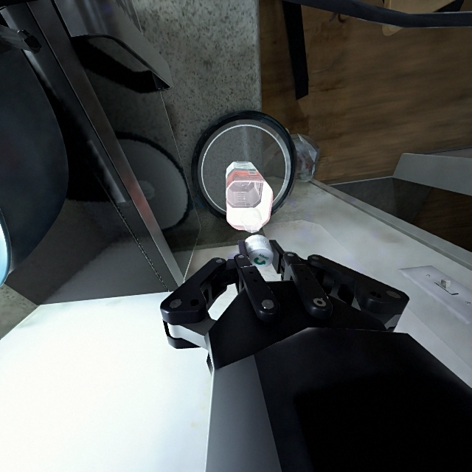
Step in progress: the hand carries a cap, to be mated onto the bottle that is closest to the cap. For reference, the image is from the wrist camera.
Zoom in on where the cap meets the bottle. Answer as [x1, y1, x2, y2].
[200, 190, 300, 290]
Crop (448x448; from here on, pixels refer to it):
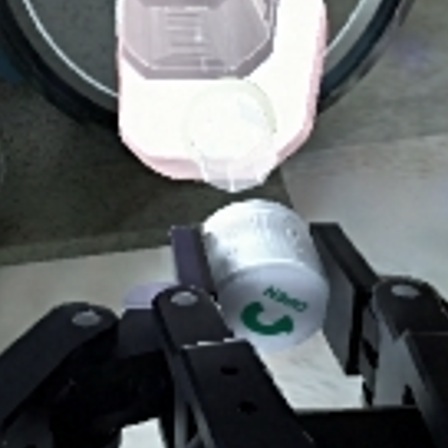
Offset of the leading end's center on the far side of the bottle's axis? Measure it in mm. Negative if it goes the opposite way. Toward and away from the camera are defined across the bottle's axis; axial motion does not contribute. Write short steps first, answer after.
Leading end at (249, 249), bottle at (237, 157)
Gap along the axis ≈ 38.3 mm
Pushed straight on, it lands at (232, 173)
Its miss has a component of 14.7 px further from the camera
Scale that way ≈ 2.81 px/mm
Offset = 14.7 / 2.81 = 5.2 mm
So: 5.2
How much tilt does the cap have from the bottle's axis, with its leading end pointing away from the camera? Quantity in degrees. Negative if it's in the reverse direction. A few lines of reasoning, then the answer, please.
Leading end at (249, 249)
20 mm back along its center line: (263, 302)
If it were straight, that would be at (261, 301)
The difference has a component of 1.2 px further from the camera
At about 3.18 px/mm, that's 1.2 / 3.18 = 0.4 mm
Its tail end leans asin(0.4 / 20) = 1° that way, so its leading end points nearer to the camera
So: -1
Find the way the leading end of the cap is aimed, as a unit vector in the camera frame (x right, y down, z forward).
[-0.05, -0.56, 0.83]
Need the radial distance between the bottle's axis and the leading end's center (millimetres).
5.8 mm
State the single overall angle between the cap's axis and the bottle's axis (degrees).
1°
